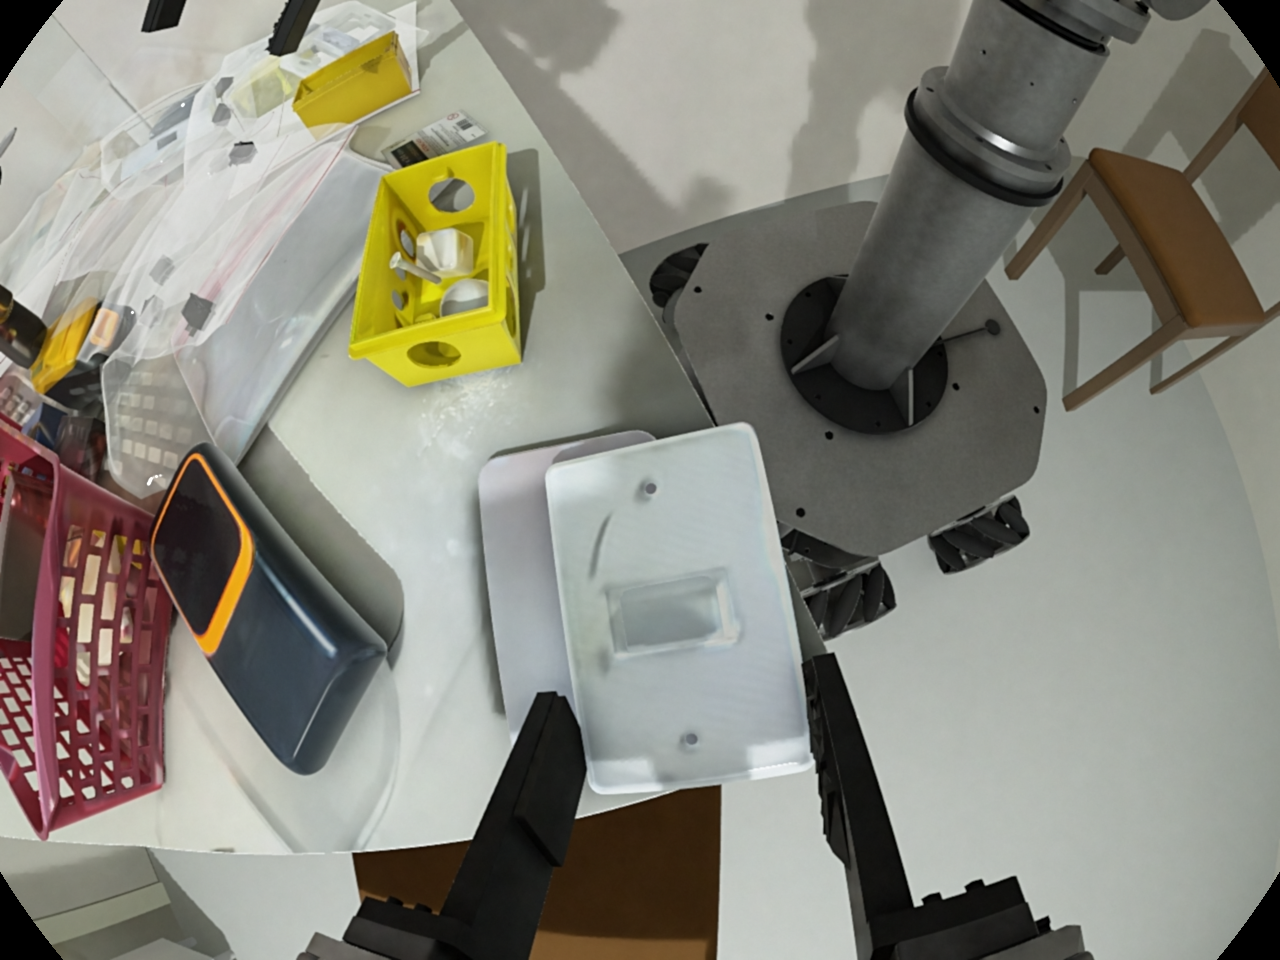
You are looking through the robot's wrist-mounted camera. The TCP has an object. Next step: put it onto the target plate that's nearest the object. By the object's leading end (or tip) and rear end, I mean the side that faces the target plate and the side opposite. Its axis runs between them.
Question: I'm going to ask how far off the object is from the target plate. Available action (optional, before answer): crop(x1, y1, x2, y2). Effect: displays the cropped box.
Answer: crop(370, 290, 1010, 930)
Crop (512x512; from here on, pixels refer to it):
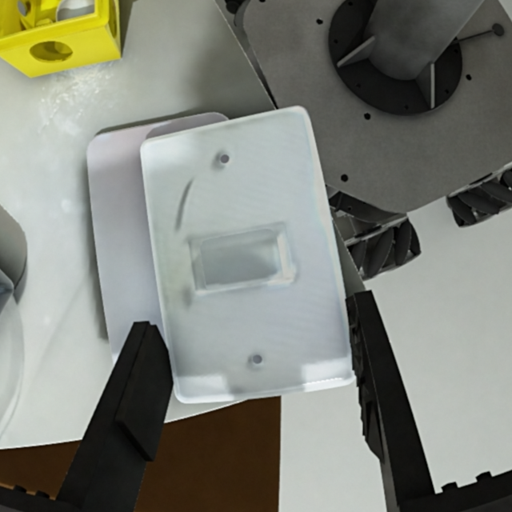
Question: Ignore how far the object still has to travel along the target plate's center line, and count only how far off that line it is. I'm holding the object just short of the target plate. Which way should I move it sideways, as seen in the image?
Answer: Left.
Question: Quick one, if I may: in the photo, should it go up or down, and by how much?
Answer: Up, 3.1 mm
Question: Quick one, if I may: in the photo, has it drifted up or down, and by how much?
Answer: Down, 3.1 mm
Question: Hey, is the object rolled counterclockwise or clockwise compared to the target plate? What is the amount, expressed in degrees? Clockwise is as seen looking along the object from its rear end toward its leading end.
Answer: 0°
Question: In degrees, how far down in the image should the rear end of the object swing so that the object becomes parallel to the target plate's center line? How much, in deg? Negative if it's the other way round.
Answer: 0
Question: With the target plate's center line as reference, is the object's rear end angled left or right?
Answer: left
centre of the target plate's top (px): (170, 250)
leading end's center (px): (242, 258)
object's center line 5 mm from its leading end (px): (240, 258)
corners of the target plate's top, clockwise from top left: (84, 136), (227, 108), (272, 371), (116, 387)
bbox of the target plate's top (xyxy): [84, 108, 272, 387]
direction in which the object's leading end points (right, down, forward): [0.24, 0.24, 0.94]
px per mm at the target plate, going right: 2.3
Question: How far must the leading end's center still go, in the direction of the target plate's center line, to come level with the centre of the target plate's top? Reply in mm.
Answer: Unclear when looking along the axis: roughly 1 to 20 mm. A side view would help.
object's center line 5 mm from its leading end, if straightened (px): (242, 258)
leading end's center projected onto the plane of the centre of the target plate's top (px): (243, 258)
